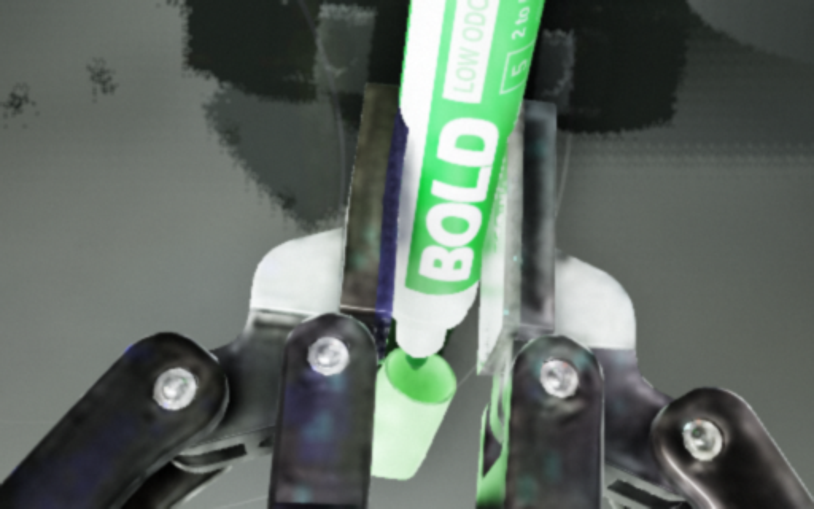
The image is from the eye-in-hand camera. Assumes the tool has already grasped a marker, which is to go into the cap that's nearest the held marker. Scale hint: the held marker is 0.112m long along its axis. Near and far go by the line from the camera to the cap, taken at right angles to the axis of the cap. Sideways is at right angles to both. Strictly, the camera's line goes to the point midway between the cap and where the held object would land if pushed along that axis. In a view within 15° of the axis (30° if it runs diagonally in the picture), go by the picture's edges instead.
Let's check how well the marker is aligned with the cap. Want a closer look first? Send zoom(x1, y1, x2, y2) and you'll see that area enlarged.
zoom(370, 230, 550, 410)
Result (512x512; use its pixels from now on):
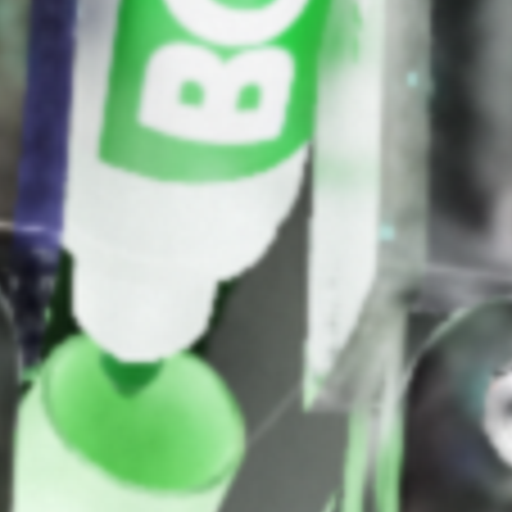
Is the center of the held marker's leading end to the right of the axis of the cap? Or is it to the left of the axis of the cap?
left
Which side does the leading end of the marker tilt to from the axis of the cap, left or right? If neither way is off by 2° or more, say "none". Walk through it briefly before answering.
Leading end at (126, 389)
30 mm back along its center line: (179, 77)
If it were straight, that would be at (286, 77)
The difference has a component of 94.6 px left
At about 16.42 px/mm, that's 94.6 / 16.42 = 5.8 mm
Its rear end leans asin(5.8 / 30) = 11° that way, so its leading end points right
Answer: right
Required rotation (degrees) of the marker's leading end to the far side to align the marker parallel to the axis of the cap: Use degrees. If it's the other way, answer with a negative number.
-7
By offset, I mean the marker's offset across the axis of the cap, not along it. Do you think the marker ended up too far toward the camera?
Yes
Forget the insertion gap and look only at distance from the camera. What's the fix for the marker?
Move it away from the camera.
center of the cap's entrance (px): (143, 410)
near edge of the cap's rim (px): (110, 475)
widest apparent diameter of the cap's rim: 197 px
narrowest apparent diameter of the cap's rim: 139 px
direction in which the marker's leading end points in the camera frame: [-0.10, 0.71, 0.69]
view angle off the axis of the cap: 45°
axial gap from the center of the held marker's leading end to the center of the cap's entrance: 3.1 mm
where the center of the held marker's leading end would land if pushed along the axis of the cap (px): (112, 417)
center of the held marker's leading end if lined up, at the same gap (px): (158, 382)
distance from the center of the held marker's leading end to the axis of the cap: 2.6 mm
